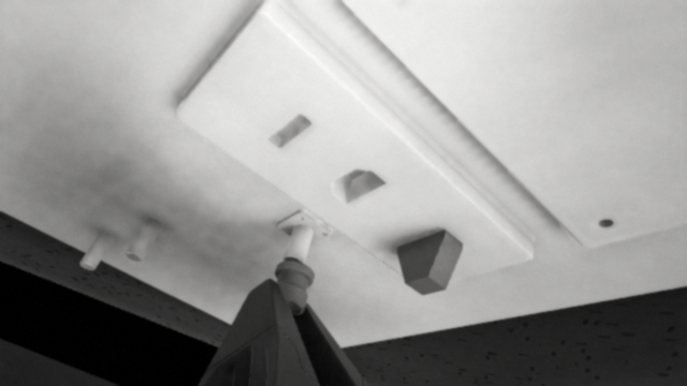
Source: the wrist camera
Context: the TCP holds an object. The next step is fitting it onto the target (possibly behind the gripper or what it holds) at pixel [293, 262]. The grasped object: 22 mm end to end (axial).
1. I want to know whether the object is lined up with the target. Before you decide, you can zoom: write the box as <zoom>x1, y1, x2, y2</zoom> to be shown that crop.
<zoom>250, 210, 360, 320</zoom>
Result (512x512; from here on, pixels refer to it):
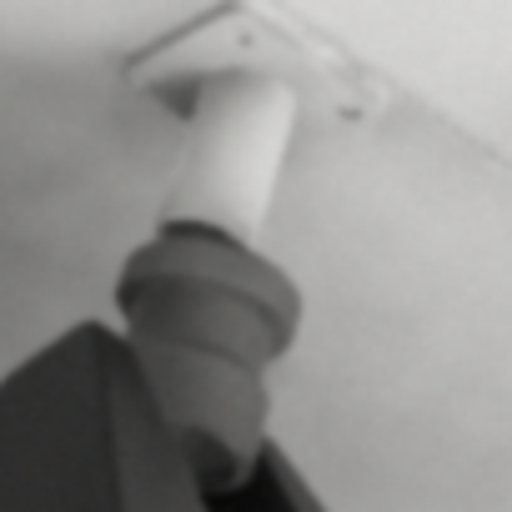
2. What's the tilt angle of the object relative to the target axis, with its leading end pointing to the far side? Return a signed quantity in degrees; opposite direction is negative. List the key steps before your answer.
If it were straight, the object would be seen about 63° from end-on
It's seen about 62° from end-on
Its tail end leans 63 - 62 = 1° to the near side, so its leading end points to the far side
Answer: 1
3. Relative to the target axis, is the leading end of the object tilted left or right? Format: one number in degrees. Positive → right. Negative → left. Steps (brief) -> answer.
Leading end at (214, 283)
10 mm back along its center line: (182, 396)
If it were straight, that would be at (178, 396)
The difference has a component of 2.8 px right
At about 12.96 px/mm, that's 2.8 / 12.96 = 0.2 mm
Its tail end leans asin(0.2 / 10) = 1° that way, so its leading end points left
Answer: -1
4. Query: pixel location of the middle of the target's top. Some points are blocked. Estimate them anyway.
(201, 244)
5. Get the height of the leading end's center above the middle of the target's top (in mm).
4.0 mm
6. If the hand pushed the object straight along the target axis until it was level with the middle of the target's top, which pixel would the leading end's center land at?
(228, 241)
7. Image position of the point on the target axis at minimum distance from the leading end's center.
(188, 286)
